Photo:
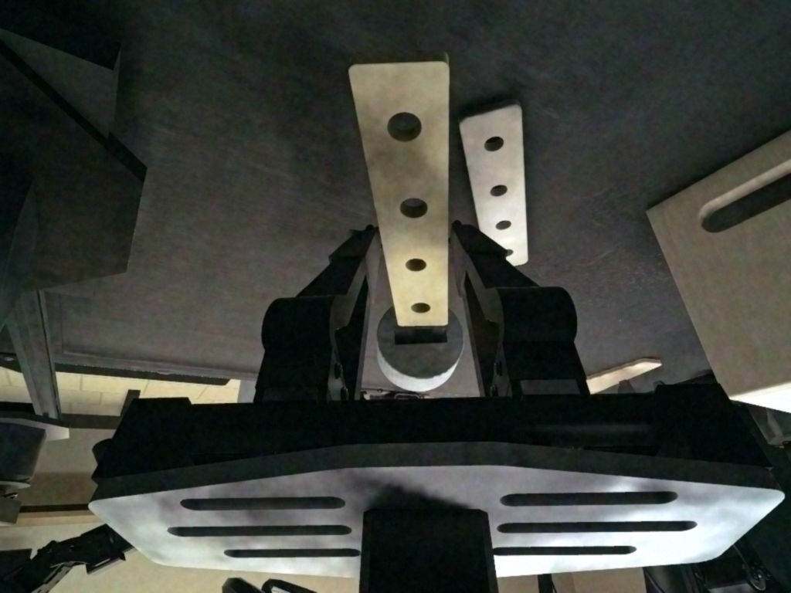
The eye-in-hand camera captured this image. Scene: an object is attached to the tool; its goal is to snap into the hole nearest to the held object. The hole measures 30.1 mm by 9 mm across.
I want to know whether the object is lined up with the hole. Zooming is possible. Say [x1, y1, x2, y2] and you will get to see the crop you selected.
[290, 200, 490, 400]
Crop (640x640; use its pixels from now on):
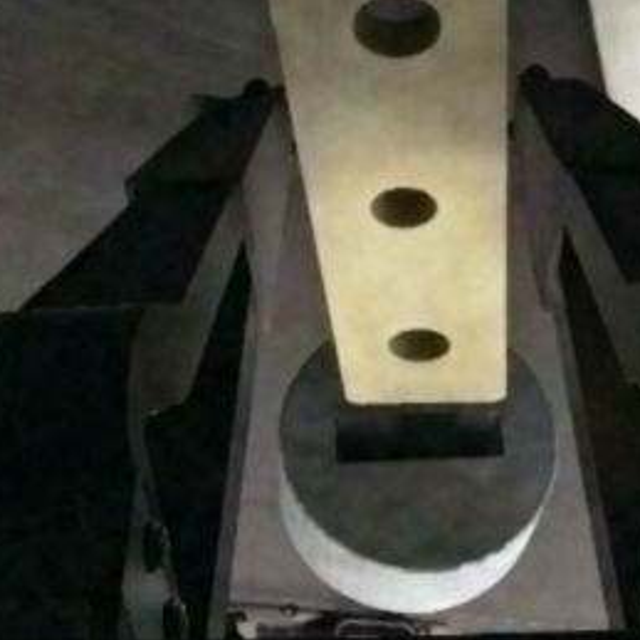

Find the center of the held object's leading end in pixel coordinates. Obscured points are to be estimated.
(426, 388)

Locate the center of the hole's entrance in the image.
(419, 436)

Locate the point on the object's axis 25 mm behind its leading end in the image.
(420, 309)

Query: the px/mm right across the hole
5.6

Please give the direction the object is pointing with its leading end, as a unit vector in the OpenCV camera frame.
[0.09, 0.55, 0.83]

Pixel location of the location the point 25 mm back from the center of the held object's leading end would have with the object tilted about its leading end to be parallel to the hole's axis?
(441, 322)

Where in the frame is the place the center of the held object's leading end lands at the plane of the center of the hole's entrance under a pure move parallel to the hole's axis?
(420, 416)

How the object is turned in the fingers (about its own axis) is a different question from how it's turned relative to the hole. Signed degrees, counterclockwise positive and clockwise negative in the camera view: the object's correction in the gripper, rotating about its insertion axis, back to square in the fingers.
2°

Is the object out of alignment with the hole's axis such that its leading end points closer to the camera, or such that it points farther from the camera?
Closer

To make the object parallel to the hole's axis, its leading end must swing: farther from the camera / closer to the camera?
Farther

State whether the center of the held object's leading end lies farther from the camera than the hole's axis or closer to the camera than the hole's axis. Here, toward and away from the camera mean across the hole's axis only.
Farther

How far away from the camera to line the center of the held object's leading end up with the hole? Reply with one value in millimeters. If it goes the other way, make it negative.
-4

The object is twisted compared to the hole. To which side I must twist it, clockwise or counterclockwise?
Counterclockwise

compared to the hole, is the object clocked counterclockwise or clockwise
clockwise
